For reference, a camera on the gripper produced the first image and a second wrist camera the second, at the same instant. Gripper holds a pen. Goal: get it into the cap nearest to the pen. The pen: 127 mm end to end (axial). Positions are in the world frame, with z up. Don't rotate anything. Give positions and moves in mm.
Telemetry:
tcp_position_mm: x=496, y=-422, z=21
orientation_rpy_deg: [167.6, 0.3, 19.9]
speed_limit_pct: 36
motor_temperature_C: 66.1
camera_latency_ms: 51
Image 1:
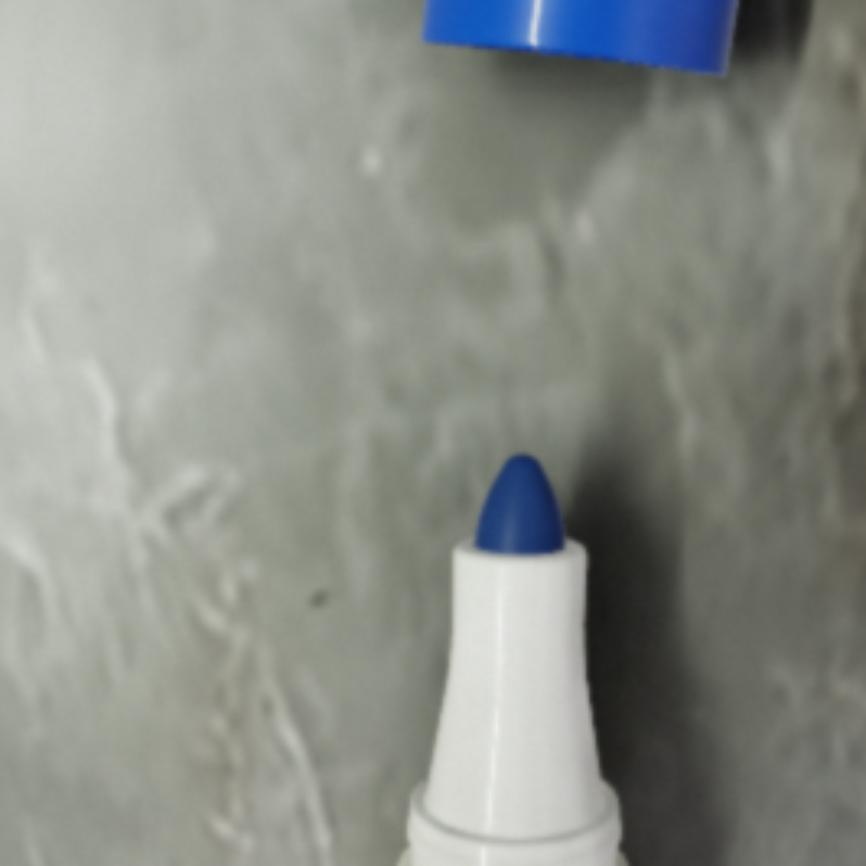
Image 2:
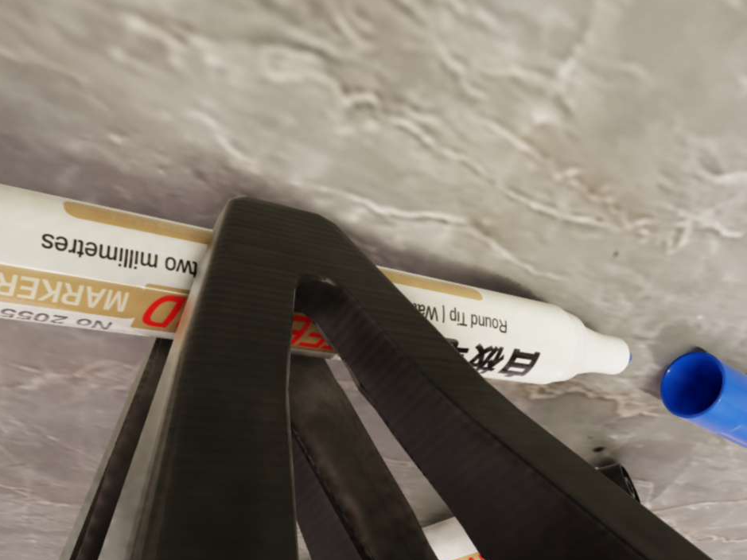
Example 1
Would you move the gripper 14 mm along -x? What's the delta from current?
x=-14, y=0, z=0
